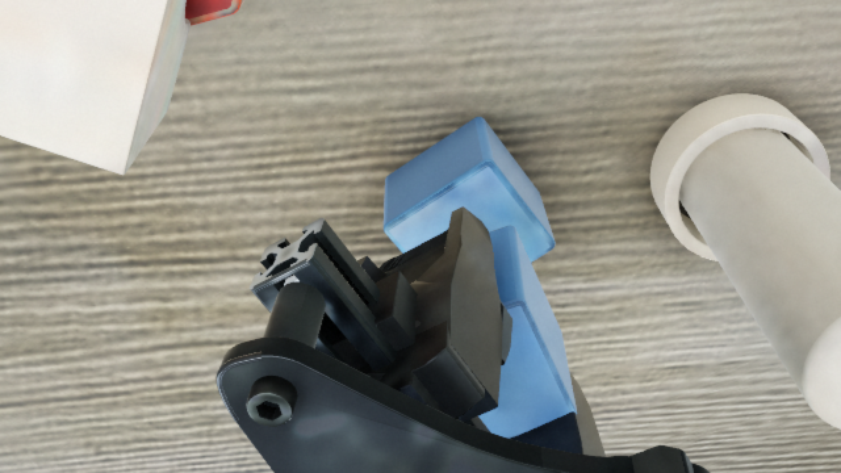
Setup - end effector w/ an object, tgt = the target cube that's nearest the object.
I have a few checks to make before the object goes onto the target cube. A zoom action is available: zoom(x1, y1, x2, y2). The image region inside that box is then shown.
zoom(310, 110, 650, 450)
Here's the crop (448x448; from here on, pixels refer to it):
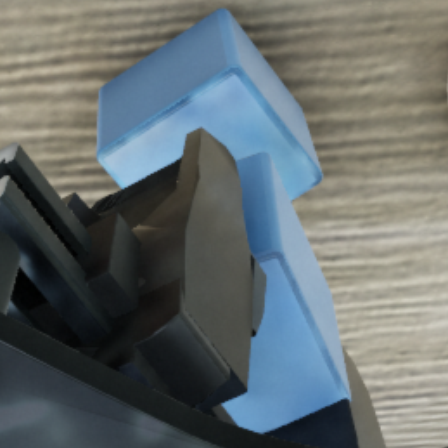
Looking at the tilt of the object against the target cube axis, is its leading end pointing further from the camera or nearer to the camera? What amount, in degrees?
nearer, 2°
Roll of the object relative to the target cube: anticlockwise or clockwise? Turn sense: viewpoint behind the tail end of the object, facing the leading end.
clockwise
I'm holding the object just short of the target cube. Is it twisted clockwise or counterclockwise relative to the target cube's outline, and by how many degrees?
Clockwise, 14 degrees.
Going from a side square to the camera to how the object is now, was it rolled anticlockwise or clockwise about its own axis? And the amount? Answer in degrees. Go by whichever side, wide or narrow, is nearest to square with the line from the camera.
anticlockwise, 19°
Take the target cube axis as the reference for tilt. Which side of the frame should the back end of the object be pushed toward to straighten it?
Right
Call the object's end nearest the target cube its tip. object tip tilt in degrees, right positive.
3
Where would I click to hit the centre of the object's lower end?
(212, 253)
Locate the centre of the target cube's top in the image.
(211, 169)
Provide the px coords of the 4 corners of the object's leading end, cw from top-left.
(86, 209), (270, 145), (332, 295), (159, 349)
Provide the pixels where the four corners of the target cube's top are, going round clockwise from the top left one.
(92, 157), (236, 60), (327, 181), (187, 268)
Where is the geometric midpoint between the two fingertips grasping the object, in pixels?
(219, 282)
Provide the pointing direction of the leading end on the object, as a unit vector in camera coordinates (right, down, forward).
[0.02, -0.51, 0.86]
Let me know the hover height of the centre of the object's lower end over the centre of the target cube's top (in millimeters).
26.9 mm
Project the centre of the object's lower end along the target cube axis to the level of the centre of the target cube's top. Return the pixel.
(201, 171)
